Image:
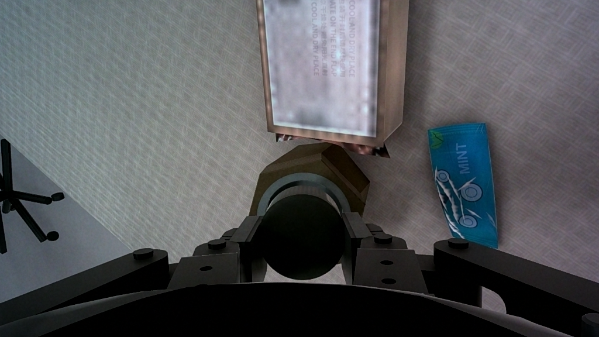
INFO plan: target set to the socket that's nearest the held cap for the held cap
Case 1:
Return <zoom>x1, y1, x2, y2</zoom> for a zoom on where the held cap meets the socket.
<zoom>210, 150, 390, 330</zoom>
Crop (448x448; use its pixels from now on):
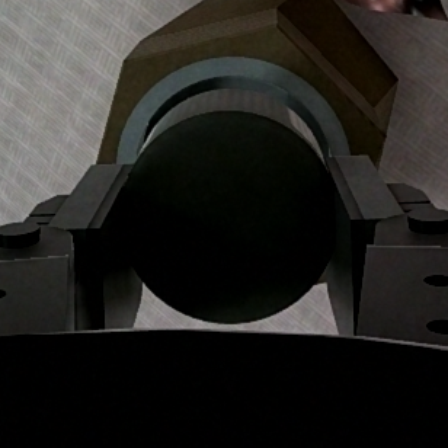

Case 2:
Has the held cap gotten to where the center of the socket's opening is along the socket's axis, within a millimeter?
no

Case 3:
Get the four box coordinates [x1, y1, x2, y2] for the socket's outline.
[135, 75, 332, 266]

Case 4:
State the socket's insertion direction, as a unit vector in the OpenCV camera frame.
[0.05, -0.17, 0.98]

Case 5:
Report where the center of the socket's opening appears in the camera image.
(233, 172)

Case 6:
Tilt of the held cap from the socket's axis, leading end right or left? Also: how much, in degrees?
left, 1 degree

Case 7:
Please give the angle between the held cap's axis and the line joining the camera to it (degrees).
14 degrees

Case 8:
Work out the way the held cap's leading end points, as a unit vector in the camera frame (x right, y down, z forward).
[0.03, -0.10, 0.99]

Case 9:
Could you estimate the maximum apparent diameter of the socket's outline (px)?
198 px

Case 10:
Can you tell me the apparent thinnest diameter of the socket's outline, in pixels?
189 px

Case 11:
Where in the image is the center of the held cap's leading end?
(231, 180)

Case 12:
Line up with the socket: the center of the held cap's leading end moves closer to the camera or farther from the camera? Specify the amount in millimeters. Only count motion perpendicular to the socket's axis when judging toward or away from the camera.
farther, 3.4 mm

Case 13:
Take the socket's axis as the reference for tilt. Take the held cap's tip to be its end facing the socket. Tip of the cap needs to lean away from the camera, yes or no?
No

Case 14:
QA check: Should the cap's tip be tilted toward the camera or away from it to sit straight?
The tip should be tilted 4° toward the camera.
